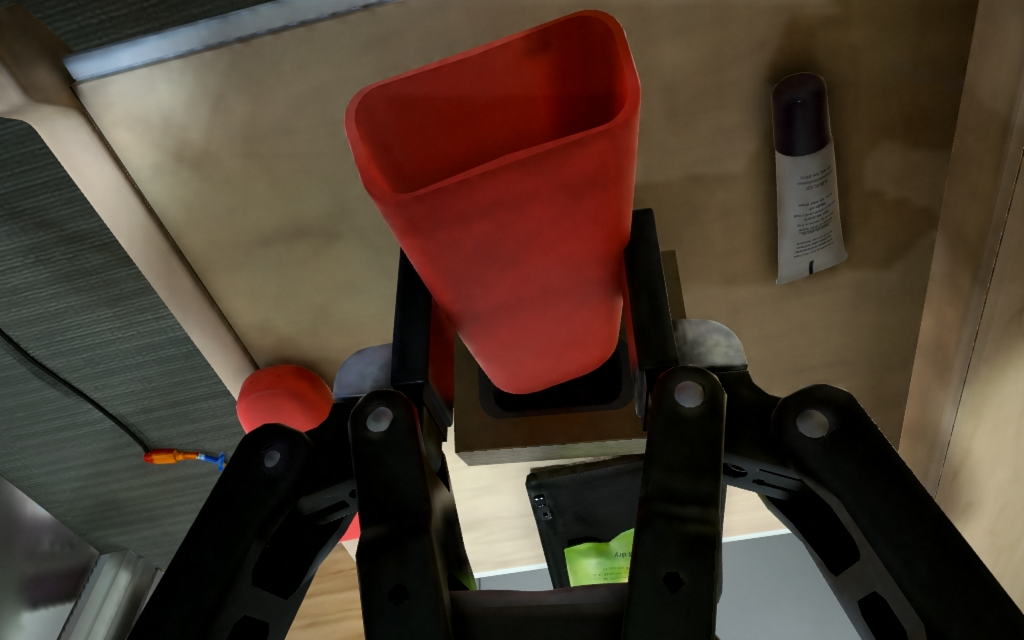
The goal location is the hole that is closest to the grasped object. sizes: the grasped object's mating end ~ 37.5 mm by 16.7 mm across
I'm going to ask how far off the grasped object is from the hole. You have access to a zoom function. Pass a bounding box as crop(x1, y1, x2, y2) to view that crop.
crop(320, 80, 760, 520)
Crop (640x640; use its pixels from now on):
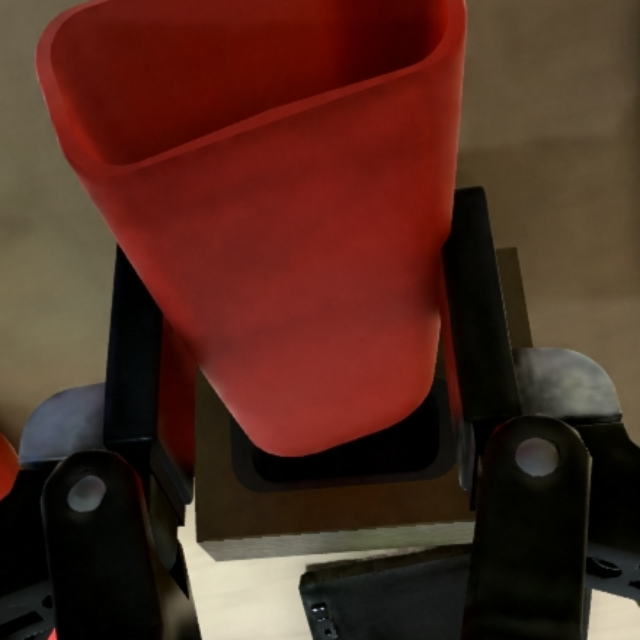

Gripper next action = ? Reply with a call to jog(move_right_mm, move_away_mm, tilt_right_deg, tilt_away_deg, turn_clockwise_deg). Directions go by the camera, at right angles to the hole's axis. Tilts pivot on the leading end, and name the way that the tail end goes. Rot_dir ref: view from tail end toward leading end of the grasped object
jog(0.4, -3.6, 2, -3, 15)

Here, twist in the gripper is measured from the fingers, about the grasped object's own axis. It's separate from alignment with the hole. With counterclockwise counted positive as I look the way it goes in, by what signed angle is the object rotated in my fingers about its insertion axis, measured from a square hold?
16°

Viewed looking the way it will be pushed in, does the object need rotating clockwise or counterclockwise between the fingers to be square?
clockwise

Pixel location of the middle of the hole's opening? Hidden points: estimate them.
[345, 433]

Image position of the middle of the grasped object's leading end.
[340, 410]

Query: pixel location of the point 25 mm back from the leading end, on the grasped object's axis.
[328, 362]

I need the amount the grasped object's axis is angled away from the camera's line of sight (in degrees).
21

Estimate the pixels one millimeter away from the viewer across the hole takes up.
4.8

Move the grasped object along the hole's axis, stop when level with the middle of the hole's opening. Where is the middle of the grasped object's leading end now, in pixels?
[341, 417]

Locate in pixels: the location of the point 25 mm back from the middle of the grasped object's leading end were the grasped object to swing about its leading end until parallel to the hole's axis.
[335, 368]
